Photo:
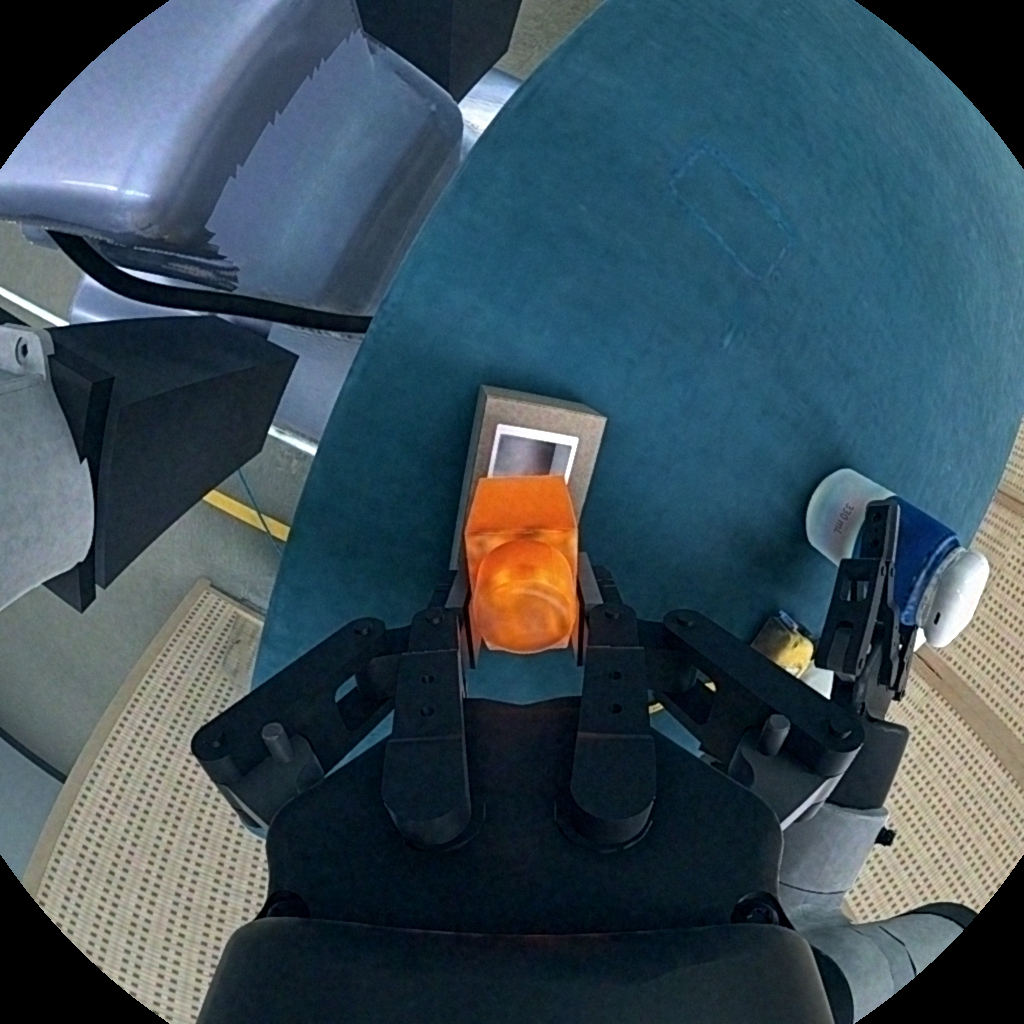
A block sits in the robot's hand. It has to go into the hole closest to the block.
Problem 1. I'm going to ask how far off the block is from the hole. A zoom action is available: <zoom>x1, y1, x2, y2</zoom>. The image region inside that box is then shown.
<zoom>310, 260, 750, 700</zoom>
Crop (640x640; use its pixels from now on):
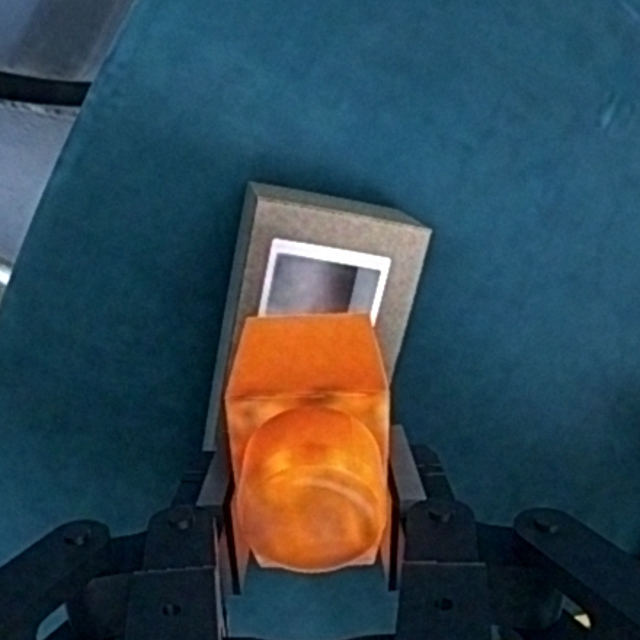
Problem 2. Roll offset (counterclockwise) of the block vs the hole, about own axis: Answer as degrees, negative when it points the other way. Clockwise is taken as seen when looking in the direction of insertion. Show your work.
Across its leading end, its midline runs from (256, 427) to (369, 423)
Matched to the hole, that would run from (256, 415) to (368, 436)
So it's rolled about 14° counterclockwise
Final answer: +14
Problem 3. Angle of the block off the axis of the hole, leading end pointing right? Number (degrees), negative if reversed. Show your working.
Leading end at (312, 425)
50 mm back along its center line: (312, 557)
If it were straight, that would be at (357, 554)
The difference has a component of 42.7 px left
At about 5.25 px/mm, that's 42.7 / 5.25 = 8.1 mm
Its back end leans asin(8.1 / 50) = 9° that way, so its leading end points right
Final answer: +9
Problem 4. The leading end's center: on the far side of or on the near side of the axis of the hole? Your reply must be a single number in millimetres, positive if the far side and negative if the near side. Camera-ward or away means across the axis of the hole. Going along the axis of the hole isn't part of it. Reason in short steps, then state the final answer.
Leading end at (312, 425), hole at (307, 362)
Gap along the axis ≈ 26.6 mm
Pushed straight in, it lands at (297, 381)
Its miss has a component of 13.9 px to the far side
Scale that way ≈ 3.04 px/mm
Offset = 13.9 / 3.04 = 4.6 mm
Final answer: +4.6
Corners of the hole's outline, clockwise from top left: (277, 251), (382, 269), (333, 457), (239, 448)
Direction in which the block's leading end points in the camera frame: [0.03, -0.42, 0.91]
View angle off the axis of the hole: 26°
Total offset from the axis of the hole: 6.5 mm
